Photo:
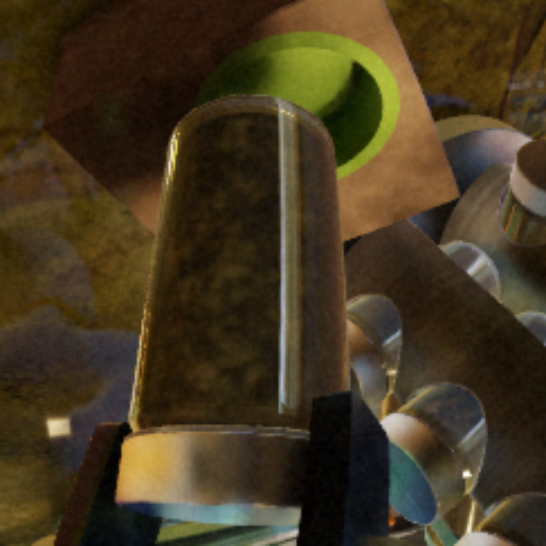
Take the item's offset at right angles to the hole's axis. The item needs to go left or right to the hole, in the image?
Right
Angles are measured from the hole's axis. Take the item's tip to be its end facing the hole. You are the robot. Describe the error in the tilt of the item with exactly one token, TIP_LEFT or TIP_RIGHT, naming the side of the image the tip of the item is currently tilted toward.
TIP_RIGHT
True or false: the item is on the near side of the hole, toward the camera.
True
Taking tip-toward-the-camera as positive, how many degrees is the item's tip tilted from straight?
4 degrees
